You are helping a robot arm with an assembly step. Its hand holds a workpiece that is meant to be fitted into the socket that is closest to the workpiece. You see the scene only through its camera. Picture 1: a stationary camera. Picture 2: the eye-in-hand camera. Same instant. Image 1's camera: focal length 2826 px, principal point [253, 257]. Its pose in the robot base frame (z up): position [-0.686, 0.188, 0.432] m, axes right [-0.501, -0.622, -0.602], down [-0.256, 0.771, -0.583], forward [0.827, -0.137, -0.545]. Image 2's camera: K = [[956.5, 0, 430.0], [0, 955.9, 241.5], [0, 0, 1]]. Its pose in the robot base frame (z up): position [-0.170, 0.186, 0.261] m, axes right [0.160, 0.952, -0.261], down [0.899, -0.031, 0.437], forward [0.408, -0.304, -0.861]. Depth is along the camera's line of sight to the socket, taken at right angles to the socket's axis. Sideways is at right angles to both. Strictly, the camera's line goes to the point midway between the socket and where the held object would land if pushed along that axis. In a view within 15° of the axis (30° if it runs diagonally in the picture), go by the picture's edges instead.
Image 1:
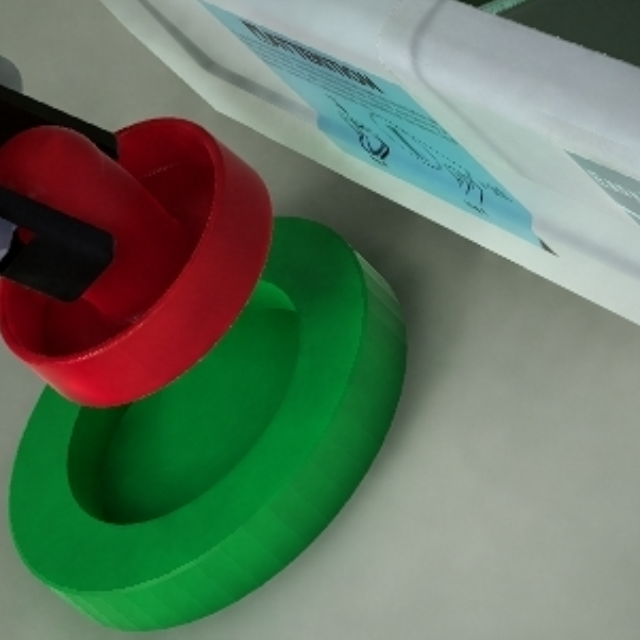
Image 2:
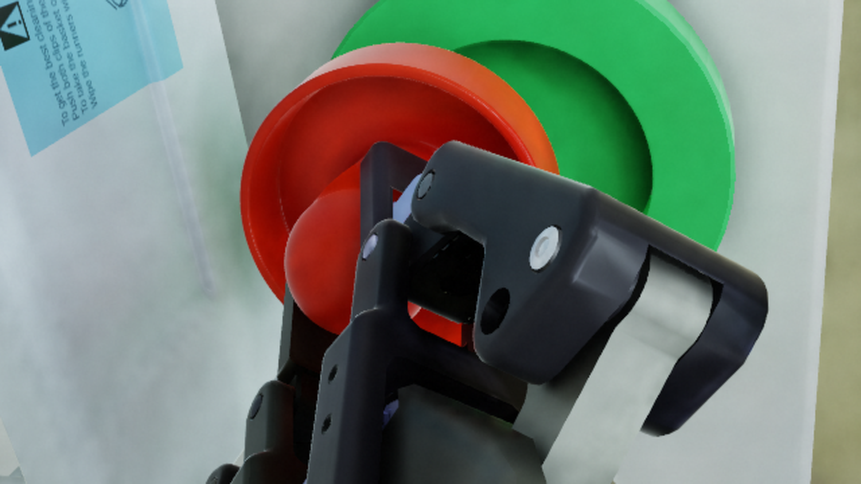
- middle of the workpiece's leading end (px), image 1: [157, 281]
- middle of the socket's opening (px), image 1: [181, 398]
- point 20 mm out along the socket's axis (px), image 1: [133, 355]
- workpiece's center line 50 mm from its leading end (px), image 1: [29, 172]
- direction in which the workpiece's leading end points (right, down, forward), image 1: [0.60, 0.53, 0.60]
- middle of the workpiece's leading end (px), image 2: [410, 192]
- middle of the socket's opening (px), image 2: [510, 177]
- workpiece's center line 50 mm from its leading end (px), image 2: [349, 277]
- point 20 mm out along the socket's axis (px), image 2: [495, 206]
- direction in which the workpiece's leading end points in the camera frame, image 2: [0.23, -0.39, 0.89]
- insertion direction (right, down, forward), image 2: [0.26, -0.44, 0.86]
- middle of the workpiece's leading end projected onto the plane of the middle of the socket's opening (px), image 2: [446, 143]
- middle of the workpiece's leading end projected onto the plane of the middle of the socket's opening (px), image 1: [242, 360]
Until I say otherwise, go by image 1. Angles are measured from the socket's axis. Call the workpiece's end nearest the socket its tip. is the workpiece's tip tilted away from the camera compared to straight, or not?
yes
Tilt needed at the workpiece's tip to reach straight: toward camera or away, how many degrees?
Toward, 3°
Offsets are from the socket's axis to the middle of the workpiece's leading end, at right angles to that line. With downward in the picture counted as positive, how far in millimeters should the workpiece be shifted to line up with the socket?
+18.1 mm
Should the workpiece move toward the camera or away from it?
away
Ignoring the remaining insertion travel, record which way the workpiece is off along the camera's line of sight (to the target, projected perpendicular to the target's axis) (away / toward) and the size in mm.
Toward, 9.2 mm
